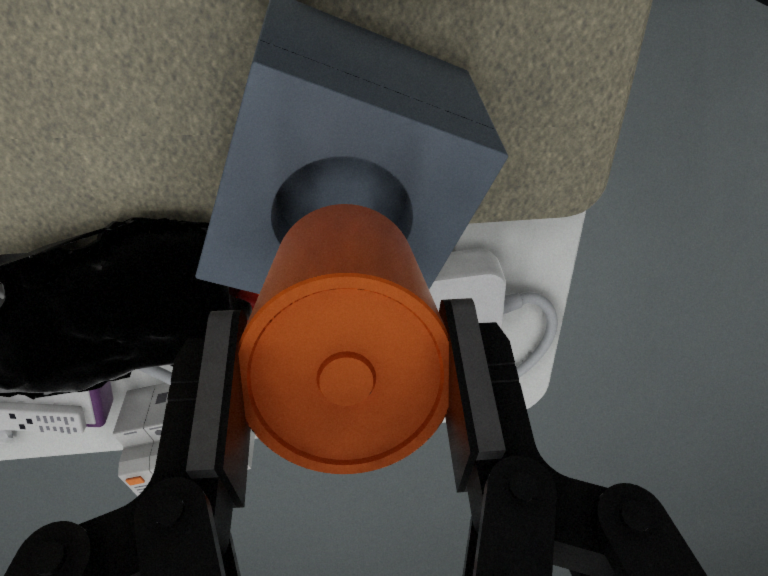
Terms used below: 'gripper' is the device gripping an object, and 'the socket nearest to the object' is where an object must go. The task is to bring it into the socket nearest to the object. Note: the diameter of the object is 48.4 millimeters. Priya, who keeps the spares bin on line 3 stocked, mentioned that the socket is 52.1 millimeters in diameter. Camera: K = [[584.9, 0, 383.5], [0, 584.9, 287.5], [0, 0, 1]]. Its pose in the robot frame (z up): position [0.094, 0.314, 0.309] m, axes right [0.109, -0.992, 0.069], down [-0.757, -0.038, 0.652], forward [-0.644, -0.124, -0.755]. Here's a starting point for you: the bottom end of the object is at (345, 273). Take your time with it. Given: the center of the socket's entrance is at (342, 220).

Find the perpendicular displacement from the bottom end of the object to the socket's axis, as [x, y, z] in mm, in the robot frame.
[4.7, 0.8, 0.0]
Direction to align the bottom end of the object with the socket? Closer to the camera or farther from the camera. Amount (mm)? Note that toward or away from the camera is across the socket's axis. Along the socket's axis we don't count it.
4.8 mm closer
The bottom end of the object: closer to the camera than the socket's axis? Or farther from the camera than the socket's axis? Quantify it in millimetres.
4.8 mm farther
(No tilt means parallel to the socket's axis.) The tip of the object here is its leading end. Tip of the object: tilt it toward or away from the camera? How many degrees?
Toward, 22°
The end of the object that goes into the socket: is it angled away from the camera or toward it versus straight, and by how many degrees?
Away from the camera, 22°
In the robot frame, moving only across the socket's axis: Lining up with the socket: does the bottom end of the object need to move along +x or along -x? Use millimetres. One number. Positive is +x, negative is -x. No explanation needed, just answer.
+4.7
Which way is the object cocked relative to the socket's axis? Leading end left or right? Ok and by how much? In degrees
0°
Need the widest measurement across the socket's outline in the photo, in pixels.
141
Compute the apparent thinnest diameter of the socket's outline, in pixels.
117
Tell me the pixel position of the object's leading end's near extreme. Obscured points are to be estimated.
(343, 203)
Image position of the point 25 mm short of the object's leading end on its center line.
(345, 296)
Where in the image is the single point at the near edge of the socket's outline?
(340, 156)
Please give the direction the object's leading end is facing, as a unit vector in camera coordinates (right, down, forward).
[-0.07, -0.31, 0.95]
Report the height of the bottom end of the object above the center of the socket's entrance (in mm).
25.1
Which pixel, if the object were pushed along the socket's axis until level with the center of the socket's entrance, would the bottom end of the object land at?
(343, 231)
